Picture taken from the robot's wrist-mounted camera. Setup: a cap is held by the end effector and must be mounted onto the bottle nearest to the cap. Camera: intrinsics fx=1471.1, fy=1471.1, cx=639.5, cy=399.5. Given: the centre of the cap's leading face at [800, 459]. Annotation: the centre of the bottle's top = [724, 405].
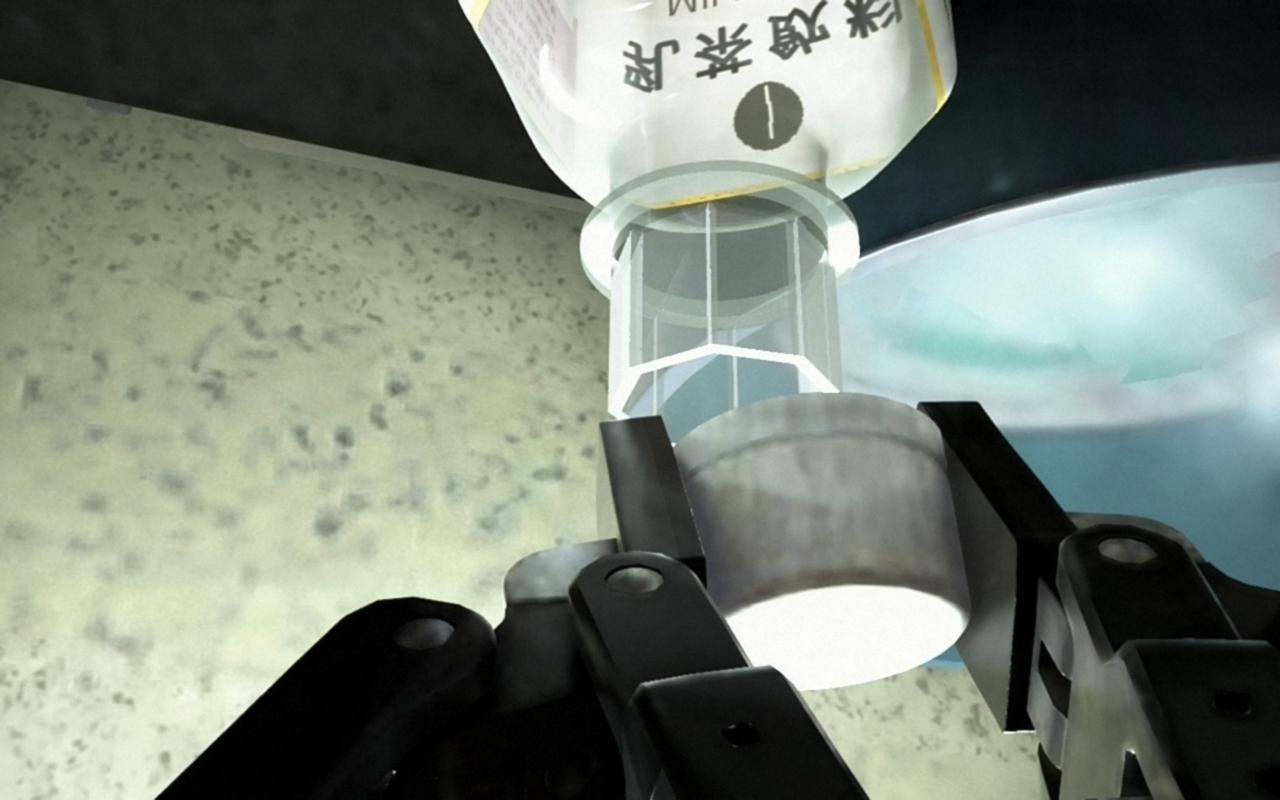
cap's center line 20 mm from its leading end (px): [825, 626]
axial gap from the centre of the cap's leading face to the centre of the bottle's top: 5.6 mm
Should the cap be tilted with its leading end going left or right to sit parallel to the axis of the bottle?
right
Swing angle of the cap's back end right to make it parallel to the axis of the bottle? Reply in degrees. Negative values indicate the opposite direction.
-5
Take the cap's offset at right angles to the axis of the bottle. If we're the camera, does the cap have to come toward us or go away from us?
toward us
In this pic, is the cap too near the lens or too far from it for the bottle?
Too far
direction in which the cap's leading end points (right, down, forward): [-0.08, -0.87, 0.49]
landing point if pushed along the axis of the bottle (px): [798, 415]
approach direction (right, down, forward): [0.01, -0.88, 0.48]
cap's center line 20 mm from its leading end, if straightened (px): [809, 627]
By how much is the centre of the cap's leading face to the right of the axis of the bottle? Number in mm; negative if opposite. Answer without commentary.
8.3
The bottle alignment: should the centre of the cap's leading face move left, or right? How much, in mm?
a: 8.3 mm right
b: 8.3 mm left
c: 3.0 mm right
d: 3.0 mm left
b
